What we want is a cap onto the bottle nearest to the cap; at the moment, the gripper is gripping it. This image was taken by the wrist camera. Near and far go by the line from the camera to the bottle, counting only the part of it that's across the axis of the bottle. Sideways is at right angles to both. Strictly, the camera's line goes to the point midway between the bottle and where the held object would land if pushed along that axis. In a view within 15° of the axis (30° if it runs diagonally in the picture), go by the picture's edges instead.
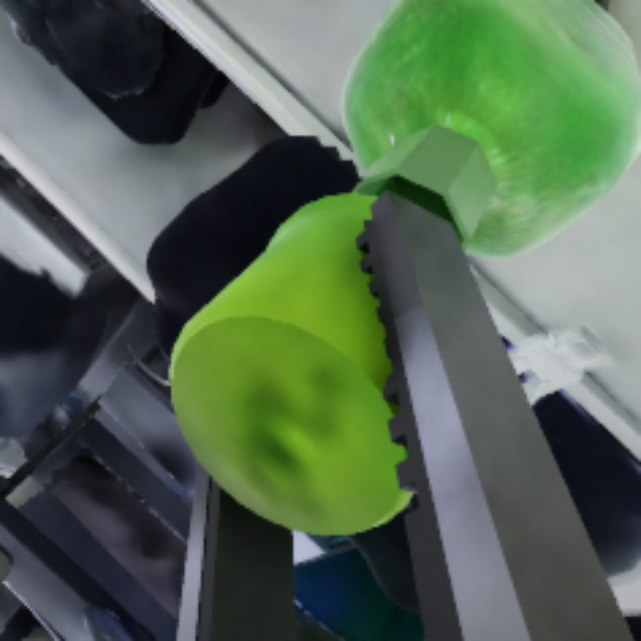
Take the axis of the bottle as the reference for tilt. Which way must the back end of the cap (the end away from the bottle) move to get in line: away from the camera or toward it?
Away from the camera
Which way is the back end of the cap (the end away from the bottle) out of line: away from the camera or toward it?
Toward it
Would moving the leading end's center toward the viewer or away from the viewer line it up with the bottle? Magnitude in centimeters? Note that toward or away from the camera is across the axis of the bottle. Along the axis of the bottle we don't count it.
away, 0.29 cm
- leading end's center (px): [361, 291]
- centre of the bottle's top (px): [401, 231]
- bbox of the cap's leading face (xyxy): [270, 193, 467, 380]
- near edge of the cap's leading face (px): [416, 213]
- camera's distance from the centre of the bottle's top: 10.9 cm
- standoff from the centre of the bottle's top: 2.51 cm
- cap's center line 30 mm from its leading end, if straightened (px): [265, 430]
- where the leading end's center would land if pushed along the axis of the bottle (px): [408, 223]
